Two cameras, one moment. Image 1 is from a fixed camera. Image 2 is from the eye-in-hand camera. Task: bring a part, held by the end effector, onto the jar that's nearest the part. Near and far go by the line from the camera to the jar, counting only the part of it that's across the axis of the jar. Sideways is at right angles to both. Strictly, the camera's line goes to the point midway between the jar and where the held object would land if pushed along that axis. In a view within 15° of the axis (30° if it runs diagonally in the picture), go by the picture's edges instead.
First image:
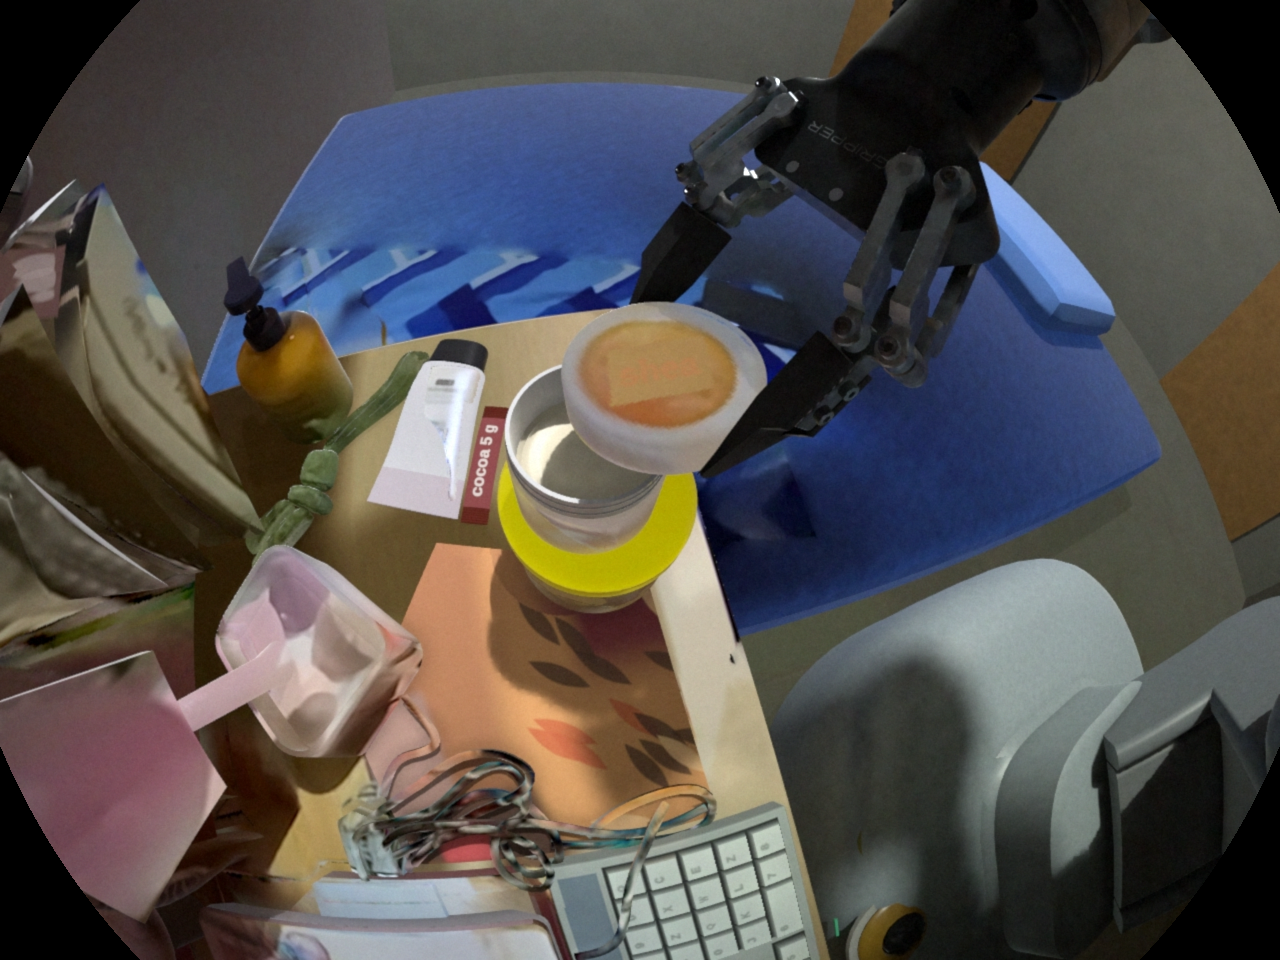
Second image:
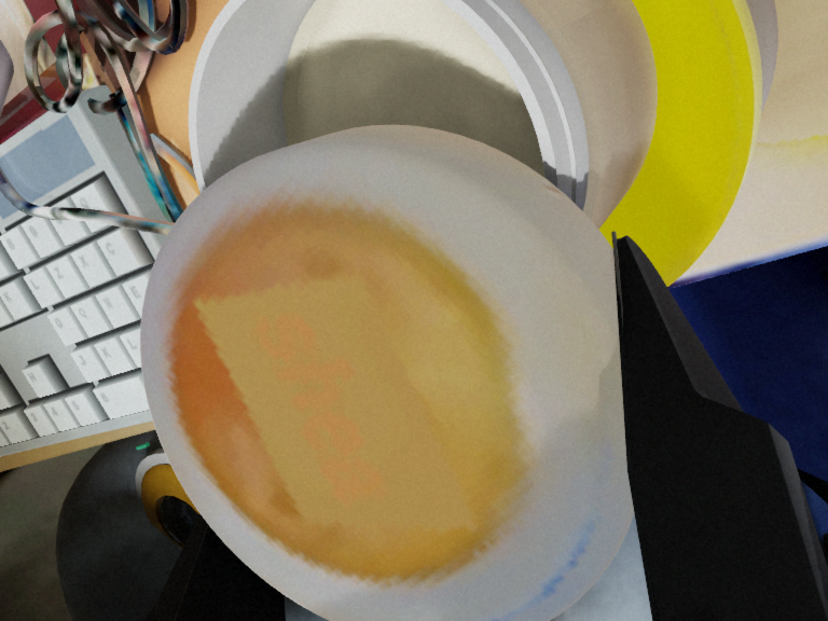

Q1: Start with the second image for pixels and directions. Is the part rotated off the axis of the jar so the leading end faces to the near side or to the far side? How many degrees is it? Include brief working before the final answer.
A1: Leading end at x=407, y=372
10 mm back along its center line: x=376, y=402
If it were straight, that would be at x=372, y=409
The difference has a component of 7.6 px to the near side
At about 5.4 px/mm, that's 7.6 / 5.4 = 1.4 mm
Its back end leans asin(1.4 / 10) = 8° that way, so its leading end points to the far side
Final answer: 8° to the far side
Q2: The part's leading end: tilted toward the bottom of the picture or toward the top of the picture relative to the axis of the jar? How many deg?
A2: 2° down
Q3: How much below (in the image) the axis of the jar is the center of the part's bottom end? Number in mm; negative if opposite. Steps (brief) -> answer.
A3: Leading end at x=407, y=372, jar at x=354, y=182
Gap along the axis ≈ 11.4 mm
Pushed straight on, it lands at x=442, y=335
Its miss has a component of 173.2 px toward the bottom of the picture
Scale that way ≈ 6.71 px/mm
Offset = 173.2 / 6.71 = 25.8 mm
Final answer: 25.8
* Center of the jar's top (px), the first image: x=589, y=425
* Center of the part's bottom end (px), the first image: x=662, y=393
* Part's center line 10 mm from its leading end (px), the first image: x=664, y=374
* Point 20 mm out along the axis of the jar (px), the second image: x=273, y=231
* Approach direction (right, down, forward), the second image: [0.46, -0.44, 0.78]
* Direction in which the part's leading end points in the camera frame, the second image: [0.39, -0.33, 0.86]
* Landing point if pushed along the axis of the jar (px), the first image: x=657, y=411
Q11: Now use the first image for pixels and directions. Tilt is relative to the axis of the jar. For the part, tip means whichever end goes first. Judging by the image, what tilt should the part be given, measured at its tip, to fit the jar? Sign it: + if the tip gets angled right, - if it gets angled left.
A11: -7°
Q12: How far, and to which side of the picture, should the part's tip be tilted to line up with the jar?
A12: 7° to the left
